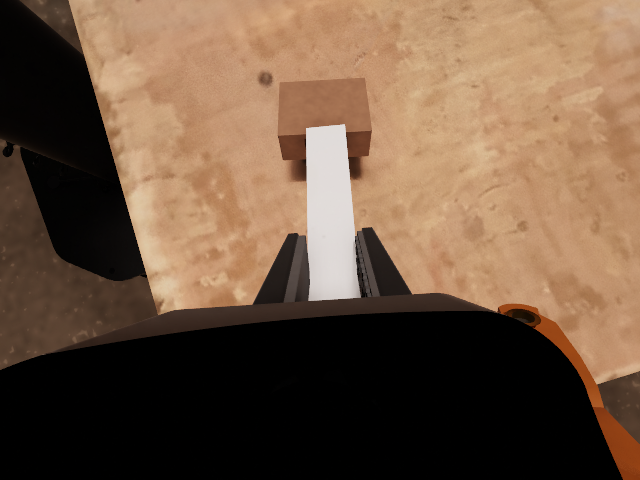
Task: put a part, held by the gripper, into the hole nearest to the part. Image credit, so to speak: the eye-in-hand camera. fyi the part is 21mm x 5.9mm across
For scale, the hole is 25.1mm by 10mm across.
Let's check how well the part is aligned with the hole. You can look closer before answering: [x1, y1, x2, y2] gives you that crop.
[210, 50, 450, 290]
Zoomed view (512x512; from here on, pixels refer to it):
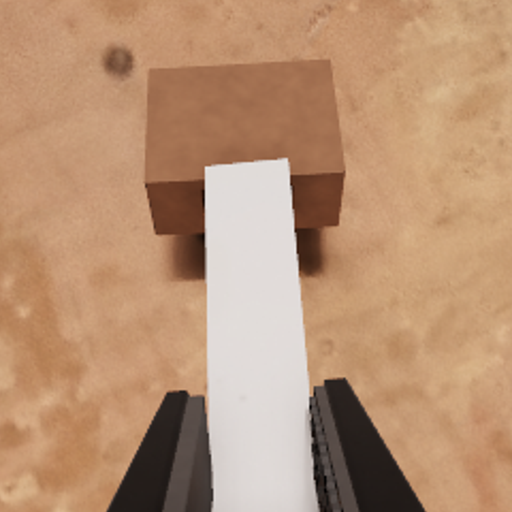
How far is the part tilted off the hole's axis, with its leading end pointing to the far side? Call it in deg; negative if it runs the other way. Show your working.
Leading end at (247, 171)
50 mm back along its center line: (255, 333)
If it were straight, that would be at (255, 336)
The difference has a component of 2.3 px to the near side
At about 2.46 px/mm, that's 2.3 / 2.46 = 0.9 mm
Its tail end leans asin(0.9 / 50) = 1° that way, so its leading end points to the far side
Answer: 1
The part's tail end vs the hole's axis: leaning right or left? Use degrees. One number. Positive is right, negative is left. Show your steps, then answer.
Leading end at (247, 171)
50 mm back along its center line: (255, 333)
If it were straight, that would be at (255, 336)
The difference has a component of 0.4 px right
At about 4.49 px/mm, that's 0.4 / 4.49 = 0.1 mm
Its tail end leans asin(0.1 / 50) = 0° that way
Answer: 0
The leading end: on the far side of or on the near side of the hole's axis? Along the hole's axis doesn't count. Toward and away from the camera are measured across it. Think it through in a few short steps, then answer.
Leading end at (247, 171), hole at (247, 200)
Gap along the axis ≈ 4.5 mm
Pushed straight in, it lands at (246, 158)
Its miss has a component of 41.4 px to the near side
Scale that way ≈ 2.76 px/mm
Offset = 41.4 / 2.76 = 15.0 mm
Answer: near side
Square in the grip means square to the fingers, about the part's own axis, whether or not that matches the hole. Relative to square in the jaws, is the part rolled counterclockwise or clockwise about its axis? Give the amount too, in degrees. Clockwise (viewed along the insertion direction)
1° counterclockwise
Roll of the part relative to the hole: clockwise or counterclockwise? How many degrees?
3° counterclockwise
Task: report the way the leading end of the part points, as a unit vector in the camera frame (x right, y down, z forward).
[-0.03, -0.88, 0.48]
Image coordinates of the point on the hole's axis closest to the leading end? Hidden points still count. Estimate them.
(248, 212)
